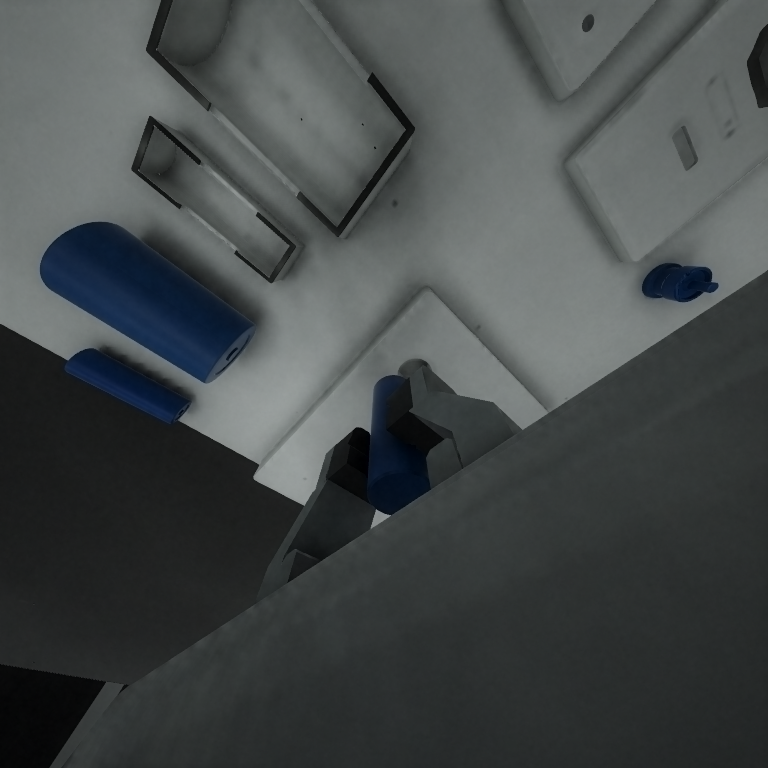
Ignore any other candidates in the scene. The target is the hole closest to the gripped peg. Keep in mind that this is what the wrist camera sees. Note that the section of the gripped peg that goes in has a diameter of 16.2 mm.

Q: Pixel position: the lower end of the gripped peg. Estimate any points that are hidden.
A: (392, 392)

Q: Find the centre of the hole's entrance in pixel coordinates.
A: (414, 374)

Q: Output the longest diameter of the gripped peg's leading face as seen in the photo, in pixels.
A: 40 px

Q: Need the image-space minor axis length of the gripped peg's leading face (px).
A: 34 px

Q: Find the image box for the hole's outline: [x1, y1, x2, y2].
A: [397, 358, 432, 389]

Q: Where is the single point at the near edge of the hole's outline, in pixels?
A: (412, 358)

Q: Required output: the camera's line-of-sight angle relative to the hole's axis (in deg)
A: 27.4°

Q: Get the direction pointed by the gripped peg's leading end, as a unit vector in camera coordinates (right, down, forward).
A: [-0.01, -0.47, 0.88]

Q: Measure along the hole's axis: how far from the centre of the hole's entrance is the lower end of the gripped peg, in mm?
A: 20.9 mm

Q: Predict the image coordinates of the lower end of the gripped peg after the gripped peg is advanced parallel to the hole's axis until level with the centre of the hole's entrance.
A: (391, 370)

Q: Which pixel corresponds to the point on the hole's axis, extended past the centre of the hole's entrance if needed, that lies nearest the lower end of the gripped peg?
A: (420, 397)

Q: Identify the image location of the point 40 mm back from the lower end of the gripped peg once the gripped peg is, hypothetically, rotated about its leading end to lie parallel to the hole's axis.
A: (398, 466)

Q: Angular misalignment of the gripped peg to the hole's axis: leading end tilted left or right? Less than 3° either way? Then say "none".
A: none

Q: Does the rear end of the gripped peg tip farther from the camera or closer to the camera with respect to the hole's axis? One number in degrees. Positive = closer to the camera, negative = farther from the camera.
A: 0.5

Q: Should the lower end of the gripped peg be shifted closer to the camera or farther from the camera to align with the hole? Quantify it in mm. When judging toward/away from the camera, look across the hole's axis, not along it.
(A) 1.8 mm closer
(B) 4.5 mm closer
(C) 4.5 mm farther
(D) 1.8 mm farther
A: C

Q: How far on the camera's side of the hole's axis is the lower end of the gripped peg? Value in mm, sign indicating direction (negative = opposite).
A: 4.5
